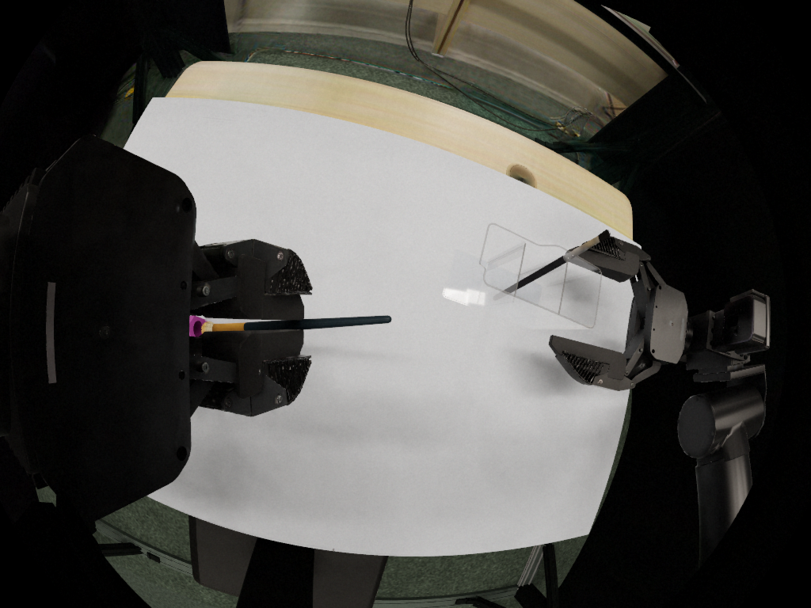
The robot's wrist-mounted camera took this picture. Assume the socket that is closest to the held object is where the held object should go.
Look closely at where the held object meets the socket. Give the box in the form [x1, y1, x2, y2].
[170, 260, 270, 360]
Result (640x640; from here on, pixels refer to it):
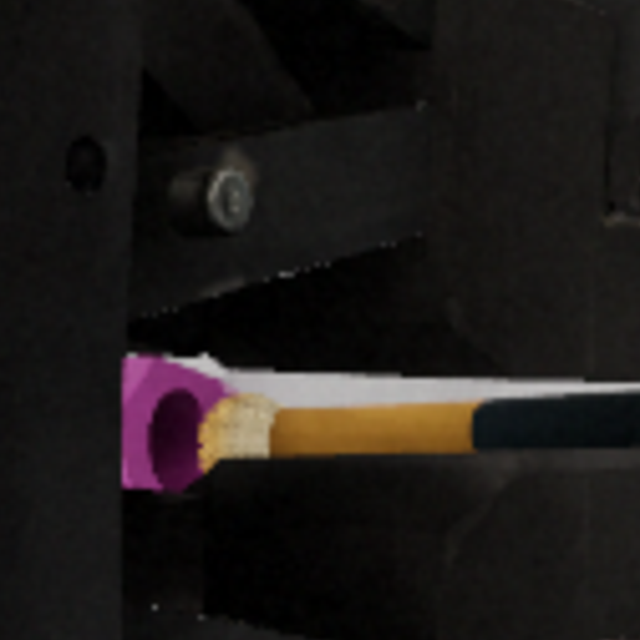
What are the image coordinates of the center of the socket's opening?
(178, 442)
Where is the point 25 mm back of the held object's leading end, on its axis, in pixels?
(336, 437)
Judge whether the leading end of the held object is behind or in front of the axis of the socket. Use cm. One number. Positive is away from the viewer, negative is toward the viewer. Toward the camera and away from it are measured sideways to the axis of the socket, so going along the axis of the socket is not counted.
-0.36
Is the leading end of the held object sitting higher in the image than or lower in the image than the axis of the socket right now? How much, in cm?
0.04 cm lower
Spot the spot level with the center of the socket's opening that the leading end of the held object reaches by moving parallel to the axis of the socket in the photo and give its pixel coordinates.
(159, 446)
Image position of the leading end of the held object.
(210, 443)
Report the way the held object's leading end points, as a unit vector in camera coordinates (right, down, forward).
[-0.97, 0.07, 0.22]
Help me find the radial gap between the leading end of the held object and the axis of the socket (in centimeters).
0.36
